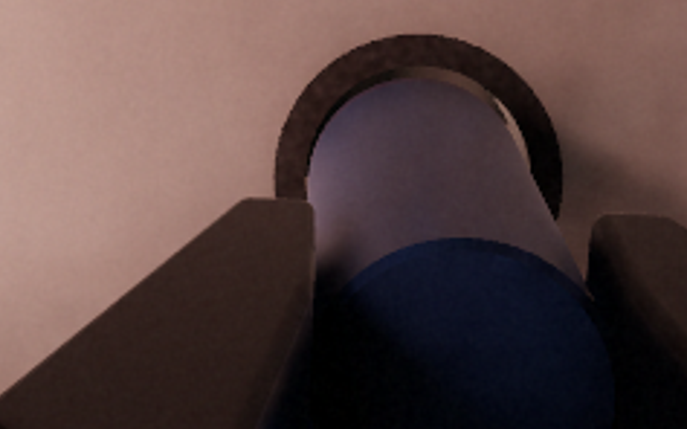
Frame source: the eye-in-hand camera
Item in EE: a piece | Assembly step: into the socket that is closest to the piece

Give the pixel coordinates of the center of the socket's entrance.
x=418, y=178
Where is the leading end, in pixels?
x=415, y=182
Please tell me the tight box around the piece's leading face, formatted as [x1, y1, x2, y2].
[308, 76, 523, 287]
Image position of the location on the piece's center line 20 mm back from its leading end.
x=431, y=249
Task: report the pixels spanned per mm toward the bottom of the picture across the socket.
13.1
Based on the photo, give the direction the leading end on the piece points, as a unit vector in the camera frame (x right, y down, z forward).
[0.04, -0.07, 1.00]
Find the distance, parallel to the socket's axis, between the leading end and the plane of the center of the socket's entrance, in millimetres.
Hard to tell from nearly end-on: roughly 0 to 9 mm. A look from the side would settle it.
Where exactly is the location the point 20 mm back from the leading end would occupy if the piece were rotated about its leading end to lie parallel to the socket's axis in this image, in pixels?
x=440, y=222
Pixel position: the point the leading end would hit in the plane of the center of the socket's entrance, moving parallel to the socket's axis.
x=412, y=177
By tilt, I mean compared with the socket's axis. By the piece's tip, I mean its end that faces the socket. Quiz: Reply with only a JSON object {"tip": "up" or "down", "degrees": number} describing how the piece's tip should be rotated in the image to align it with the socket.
{"tip": "down", "degrees": 5.0}
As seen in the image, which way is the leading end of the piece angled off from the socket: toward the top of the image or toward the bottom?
top
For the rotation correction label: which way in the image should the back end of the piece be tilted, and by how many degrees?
Right, 1.7°
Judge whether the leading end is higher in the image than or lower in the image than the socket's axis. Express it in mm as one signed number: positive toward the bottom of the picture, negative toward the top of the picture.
-0.1
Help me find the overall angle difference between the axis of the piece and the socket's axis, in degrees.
5.2°
